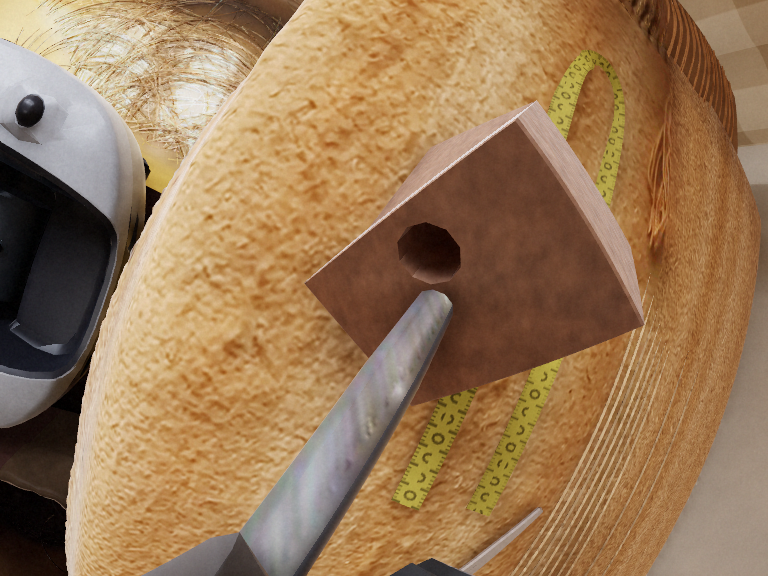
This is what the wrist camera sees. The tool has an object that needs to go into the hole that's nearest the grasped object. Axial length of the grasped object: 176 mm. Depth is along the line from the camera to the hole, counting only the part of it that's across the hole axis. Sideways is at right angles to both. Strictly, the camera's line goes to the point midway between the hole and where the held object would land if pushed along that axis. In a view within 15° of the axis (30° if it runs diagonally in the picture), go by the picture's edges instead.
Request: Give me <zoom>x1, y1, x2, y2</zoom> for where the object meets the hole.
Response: <zoom>310, 150, 590, 430</zoom>
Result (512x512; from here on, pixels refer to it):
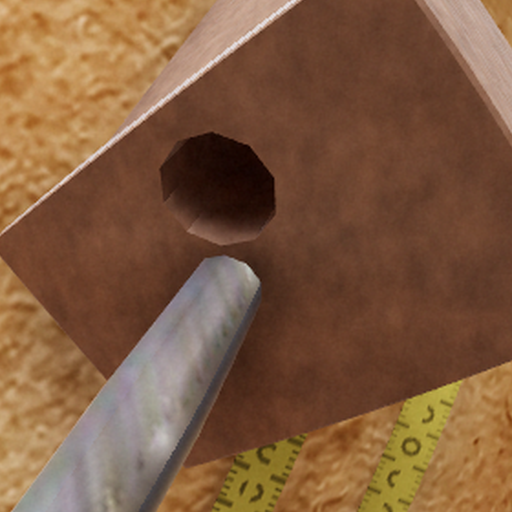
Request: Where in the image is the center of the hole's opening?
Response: (216, 190)
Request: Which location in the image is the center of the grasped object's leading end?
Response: (227, 286)
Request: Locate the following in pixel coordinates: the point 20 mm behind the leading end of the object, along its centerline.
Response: (167, 383)
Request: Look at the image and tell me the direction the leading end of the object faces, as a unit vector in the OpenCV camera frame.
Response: [0.43, -0.52, 0.74]
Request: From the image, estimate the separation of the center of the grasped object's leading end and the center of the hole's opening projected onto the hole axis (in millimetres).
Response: 4
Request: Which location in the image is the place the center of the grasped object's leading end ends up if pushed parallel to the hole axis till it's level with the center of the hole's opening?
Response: (237, 270)
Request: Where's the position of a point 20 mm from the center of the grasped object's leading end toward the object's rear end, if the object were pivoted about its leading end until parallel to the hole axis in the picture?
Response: (166, 382)
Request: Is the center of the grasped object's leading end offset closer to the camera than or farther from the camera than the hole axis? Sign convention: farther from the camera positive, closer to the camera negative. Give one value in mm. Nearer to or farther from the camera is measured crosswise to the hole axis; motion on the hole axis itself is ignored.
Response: 9
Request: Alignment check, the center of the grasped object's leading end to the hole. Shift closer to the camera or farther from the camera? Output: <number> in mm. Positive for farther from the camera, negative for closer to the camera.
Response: -9
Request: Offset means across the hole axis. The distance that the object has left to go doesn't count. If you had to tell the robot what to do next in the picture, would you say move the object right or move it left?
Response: I'd say move it left.
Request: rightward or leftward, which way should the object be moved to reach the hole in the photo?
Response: leftward
